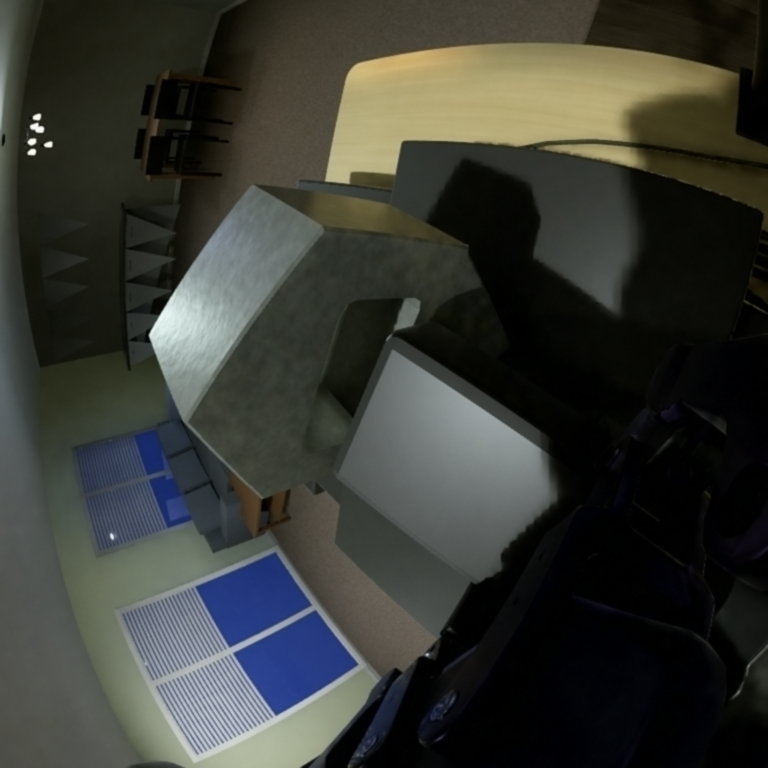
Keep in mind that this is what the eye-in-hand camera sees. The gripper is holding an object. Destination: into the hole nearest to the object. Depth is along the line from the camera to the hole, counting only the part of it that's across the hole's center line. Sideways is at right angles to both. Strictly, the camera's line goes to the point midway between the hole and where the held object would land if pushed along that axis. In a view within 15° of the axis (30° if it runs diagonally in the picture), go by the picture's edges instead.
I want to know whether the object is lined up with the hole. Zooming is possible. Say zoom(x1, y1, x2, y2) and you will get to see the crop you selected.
zoom(170, 290, 590, 710)
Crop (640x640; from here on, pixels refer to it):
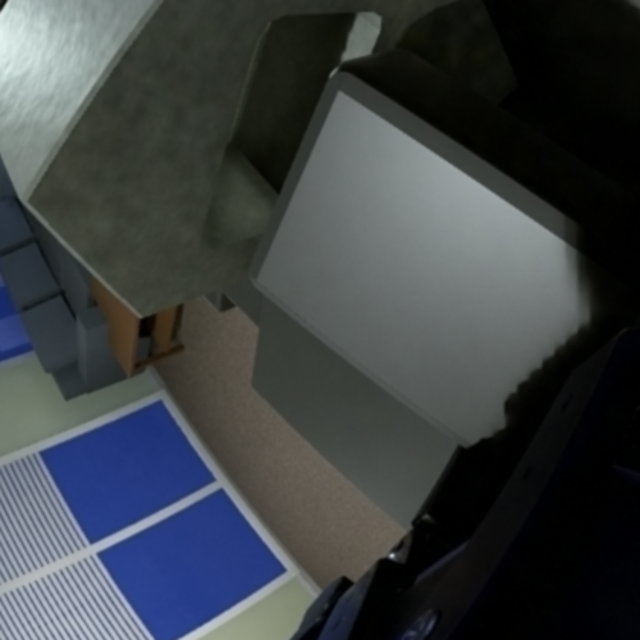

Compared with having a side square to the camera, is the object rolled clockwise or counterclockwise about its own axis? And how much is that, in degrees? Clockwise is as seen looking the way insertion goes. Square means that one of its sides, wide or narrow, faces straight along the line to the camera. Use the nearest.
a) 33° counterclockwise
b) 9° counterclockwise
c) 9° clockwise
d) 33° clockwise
a

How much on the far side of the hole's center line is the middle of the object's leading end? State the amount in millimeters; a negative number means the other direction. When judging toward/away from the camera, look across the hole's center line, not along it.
+9.6

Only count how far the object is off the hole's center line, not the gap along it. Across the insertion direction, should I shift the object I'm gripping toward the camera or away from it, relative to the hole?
I should shift it toward the camera.

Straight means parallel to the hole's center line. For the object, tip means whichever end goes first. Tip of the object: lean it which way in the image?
Right

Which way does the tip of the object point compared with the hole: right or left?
Left

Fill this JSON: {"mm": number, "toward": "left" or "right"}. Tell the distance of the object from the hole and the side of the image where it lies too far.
{"mm": 1.3, "toward": "right"}

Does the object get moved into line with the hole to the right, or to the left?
left

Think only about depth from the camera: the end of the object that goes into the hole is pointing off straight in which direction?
Toward the camera

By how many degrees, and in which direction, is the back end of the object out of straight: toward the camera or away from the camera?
10°, away from the camera

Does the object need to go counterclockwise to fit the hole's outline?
Yes

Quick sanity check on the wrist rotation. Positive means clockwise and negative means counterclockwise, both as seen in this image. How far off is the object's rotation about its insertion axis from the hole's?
5°
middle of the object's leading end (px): (315, 162)
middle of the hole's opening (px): (286, 139)
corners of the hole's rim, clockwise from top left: (264, 16), (388, 11), (301, 219), (196, 255)
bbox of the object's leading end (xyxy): [240, 43, 395, 274]
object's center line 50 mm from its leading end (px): (486, 283)
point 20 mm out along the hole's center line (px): (341, 195)
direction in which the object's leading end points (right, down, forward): [-0.77, -0.54, 0.33]
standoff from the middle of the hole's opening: 4.4 mm
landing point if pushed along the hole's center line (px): (305, 151)
